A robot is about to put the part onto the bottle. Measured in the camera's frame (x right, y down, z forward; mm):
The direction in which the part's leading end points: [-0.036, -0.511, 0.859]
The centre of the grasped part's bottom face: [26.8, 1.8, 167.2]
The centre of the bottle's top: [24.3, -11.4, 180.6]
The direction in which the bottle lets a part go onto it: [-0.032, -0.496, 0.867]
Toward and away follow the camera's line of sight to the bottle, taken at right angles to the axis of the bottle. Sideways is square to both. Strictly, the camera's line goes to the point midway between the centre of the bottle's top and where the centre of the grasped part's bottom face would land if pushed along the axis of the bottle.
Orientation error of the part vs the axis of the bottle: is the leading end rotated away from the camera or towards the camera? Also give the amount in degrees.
towards, 1°
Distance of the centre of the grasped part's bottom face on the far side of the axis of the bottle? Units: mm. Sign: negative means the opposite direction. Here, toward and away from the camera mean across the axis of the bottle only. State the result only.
5
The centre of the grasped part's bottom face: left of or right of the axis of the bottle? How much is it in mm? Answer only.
0 mm
